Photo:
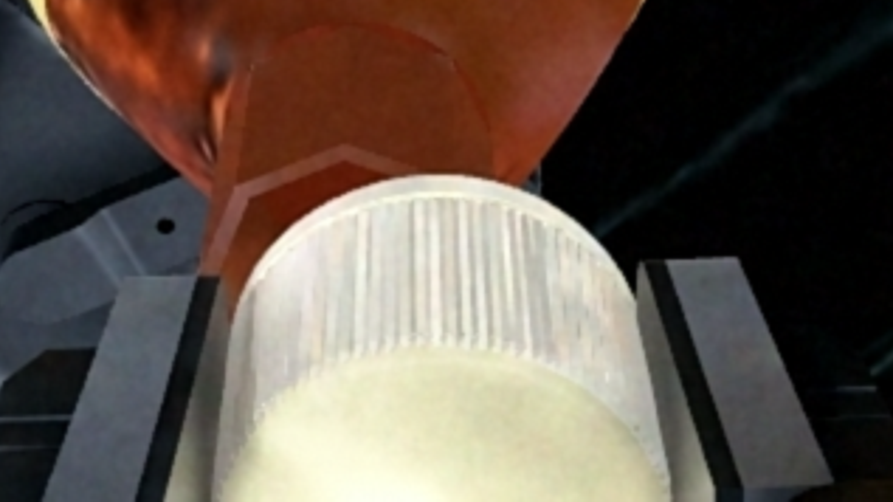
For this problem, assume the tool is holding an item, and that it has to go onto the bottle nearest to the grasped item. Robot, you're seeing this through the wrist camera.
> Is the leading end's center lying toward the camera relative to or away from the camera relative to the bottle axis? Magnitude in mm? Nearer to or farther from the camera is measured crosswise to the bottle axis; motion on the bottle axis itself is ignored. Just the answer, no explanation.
4 mm toward

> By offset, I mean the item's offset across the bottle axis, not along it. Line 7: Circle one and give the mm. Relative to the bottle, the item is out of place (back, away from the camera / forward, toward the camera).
Forward, toward the camera, 4 mm

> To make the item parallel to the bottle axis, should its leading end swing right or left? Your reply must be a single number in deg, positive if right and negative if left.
0

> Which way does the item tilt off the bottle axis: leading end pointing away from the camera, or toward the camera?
away

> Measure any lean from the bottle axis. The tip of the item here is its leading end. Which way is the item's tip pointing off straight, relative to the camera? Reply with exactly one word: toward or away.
away

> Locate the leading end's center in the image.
(440, 361)

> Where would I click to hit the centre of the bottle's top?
(350, 277)

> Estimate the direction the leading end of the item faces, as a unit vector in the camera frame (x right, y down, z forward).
[-0.05, -0.28, 0.96]

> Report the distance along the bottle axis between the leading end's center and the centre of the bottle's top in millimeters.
17 mm

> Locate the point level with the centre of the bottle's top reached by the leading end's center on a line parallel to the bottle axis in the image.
(436, 237)
